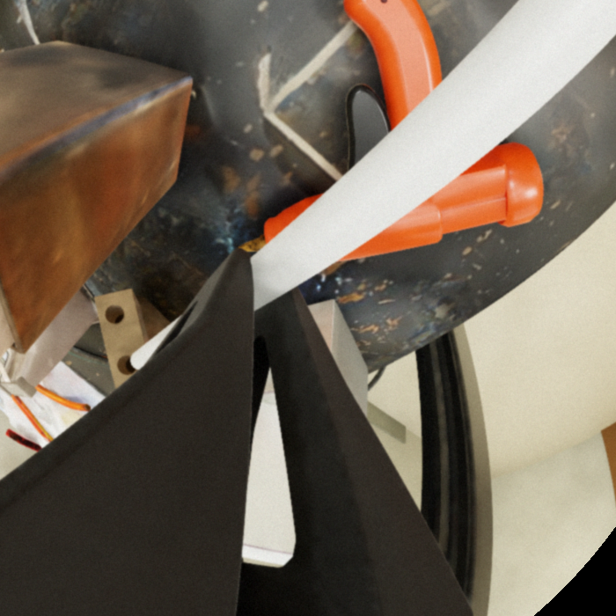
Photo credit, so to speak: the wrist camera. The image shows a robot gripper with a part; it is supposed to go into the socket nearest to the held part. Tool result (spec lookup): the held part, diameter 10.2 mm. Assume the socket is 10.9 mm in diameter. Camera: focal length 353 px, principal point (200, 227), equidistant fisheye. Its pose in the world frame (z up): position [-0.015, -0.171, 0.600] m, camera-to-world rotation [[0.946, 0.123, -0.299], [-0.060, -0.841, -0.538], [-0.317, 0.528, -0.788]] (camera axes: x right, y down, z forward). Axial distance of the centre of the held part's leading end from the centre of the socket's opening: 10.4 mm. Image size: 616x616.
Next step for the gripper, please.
Swing the part's rear end 17 deg left and 8 deg down in the image, pivoting on its leading end. Shift the part 7.9 mm left and 2.9 mm down in the image. Then guide it straight in.
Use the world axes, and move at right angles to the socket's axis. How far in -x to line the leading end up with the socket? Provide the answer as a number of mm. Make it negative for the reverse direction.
6.6
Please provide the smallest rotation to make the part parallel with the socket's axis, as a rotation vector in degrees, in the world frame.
[11, -11, 10]
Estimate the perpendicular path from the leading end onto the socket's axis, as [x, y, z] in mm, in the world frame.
[-6.6, -0.6, 5.1]
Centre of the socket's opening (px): (127, 365)
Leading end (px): (139, 360)
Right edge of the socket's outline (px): (136, 365)
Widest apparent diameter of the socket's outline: 20 px
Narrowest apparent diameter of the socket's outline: 19 px
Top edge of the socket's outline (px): (127, 355)
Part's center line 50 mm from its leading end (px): (166, 343)
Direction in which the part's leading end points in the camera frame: [-0.37, 0.47, 0.80]
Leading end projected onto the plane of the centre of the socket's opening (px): (141, 360)
